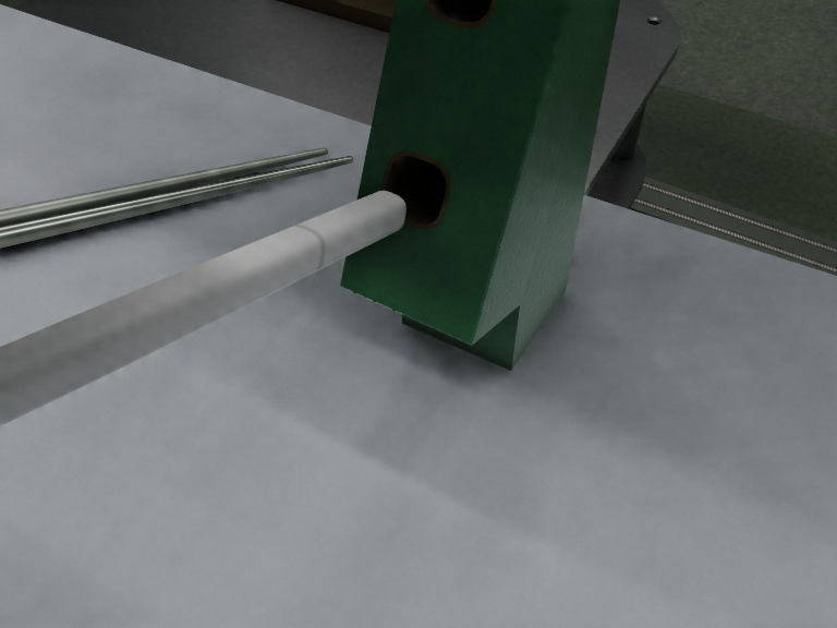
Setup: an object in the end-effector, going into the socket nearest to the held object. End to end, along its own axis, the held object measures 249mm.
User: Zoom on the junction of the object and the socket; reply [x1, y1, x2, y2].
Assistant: [300, 90, 490, 280]
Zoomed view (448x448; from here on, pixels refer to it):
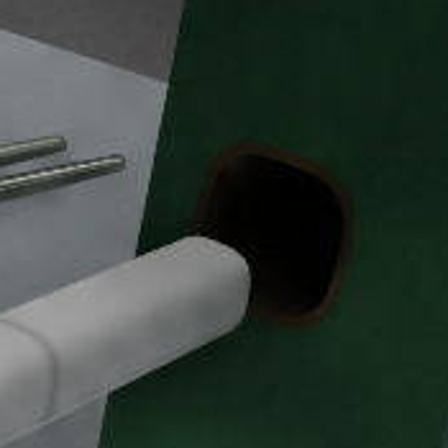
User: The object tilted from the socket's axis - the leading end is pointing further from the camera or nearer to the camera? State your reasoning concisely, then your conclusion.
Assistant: Leading end at (214, 281)
20 mm back along its center line: (67, 348)
If it were straight, that would be at (74, 343)
The difference has a component of 8.9 px further from the camera
At about 11.71 px/mm, that's 8.9 / 11.71 = 0.8 mm
Its tail end leans asin(0.8 / 20) = 2° that way, so its leading end points nearer to the camera
Answer: Nearer
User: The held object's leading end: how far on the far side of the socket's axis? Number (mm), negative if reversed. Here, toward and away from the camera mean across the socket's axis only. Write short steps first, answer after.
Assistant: Leading end at (214, 281), socket at (270, 236)
Gap along the axis ≈ 3.8 mm
Pushed straight in, it lands at (238, 271)
Its miss has a component of 43.6 px further from the camera
Scale that way ≈ 11.03 px/mm
Offset = 43.6 / 11.03 = 4.0 mm
Answer: 4.0
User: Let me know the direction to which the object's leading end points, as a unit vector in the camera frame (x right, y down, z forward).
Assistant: [0.48, -0.33, 0.81]
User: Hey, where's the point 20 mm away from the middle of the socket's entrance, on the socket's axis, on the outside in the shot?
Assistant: (137, 291)
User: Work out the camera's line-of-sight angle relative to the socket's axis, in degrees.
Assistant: 30°
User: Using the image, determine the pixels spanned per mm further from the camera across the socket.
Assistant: 11.2
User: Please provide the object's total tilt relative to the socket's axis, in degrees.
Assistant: 2°
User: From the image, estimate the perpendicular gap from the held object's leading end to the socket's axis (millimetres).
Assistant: 4.2 mm
